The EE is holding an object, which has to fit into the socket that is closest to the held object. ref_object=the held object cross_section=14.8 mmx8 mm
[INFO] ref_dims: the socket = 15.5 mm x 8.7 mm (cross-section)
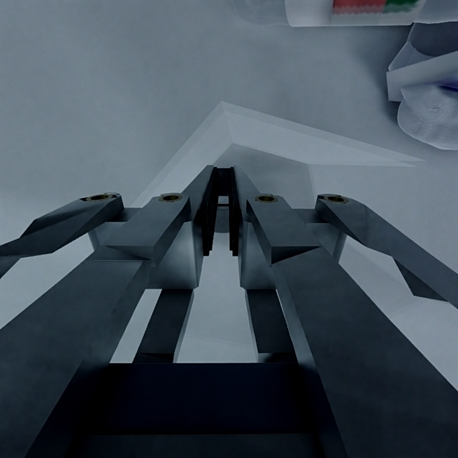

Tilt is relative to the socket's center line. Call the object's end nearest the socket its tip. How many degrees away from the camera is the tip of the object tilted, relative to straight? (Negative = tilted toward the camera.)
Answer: -11°
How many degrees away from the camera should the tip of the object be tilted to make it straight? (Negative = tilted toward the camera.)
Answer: 11°
